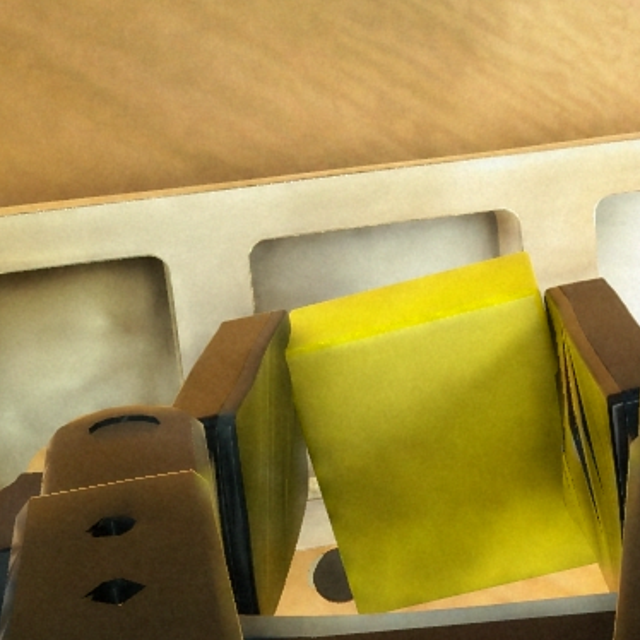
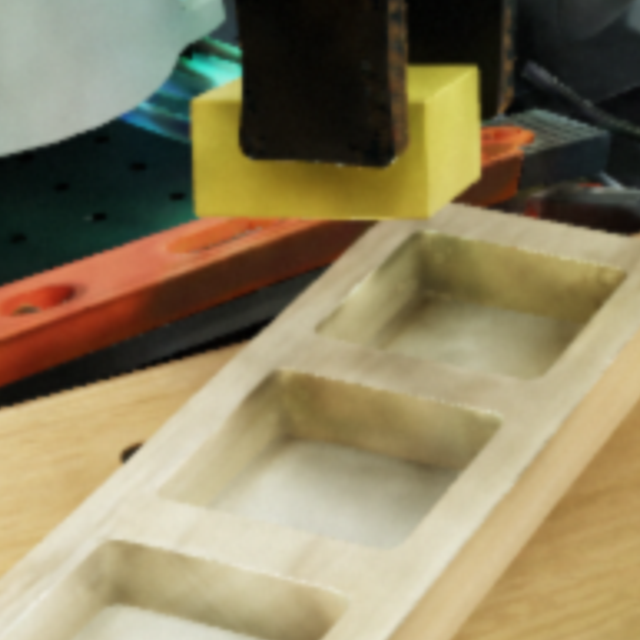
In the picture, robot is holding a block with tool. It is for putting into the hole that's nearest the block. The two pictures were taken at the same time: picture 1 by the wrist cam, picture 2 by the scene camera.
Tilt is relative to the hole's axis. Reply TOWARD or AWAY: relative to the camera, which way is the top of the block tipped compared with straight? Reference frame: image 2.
AWAY
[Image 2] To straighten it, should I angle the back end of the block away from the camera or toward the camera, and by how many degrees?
Toward the camera, 14 degrees
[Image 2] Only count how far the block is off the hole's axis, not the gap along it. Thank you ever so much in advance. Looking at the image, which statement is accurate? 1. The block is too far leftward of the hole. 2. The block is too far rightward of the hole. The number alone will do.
2
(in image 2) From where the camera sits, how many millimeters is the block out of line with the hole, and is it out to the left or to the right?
3 mm, to the right
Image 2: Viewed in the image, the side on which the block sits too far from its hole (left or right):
Right
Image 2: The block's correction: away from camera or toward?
Toward the camera.
